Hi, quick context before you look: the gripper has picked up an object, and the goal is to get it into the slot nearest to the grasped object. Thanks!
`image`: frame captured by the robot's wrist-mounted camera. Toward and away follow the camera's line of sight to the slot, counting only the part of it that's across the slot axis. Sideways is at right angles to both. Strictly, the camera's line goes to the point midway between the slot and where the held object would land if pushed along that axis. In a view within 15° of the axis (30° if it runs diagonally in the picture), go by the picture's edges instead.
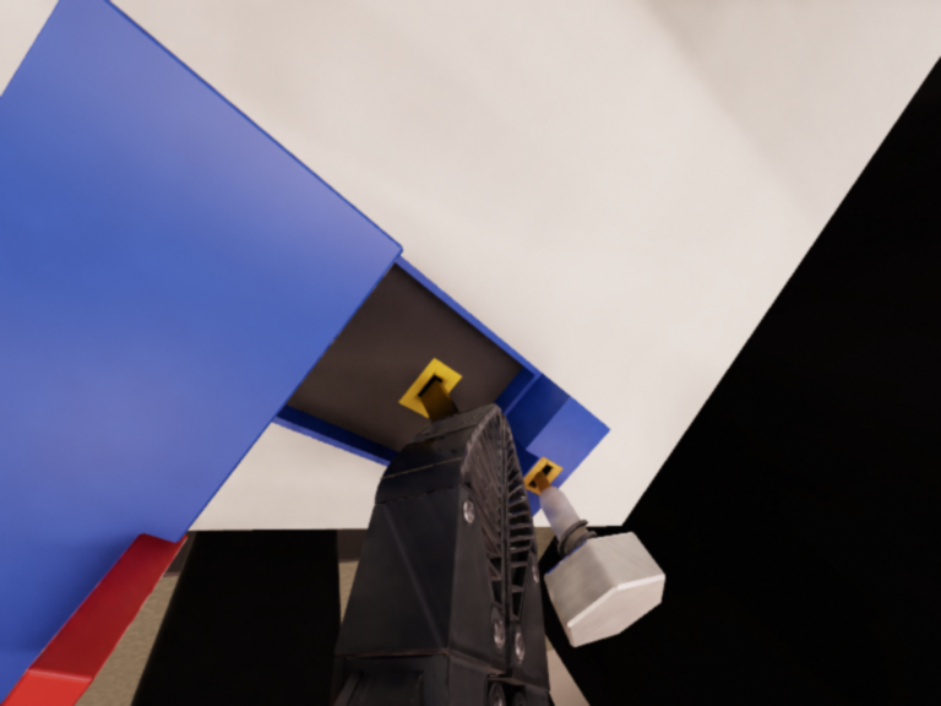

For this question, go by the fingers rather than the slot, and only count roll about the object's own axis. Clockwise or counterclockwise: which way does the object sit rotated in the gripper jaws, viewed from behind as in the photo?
Counterclockwise

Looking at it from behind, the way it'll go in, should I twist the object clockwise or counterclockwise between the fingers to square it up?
clockwise
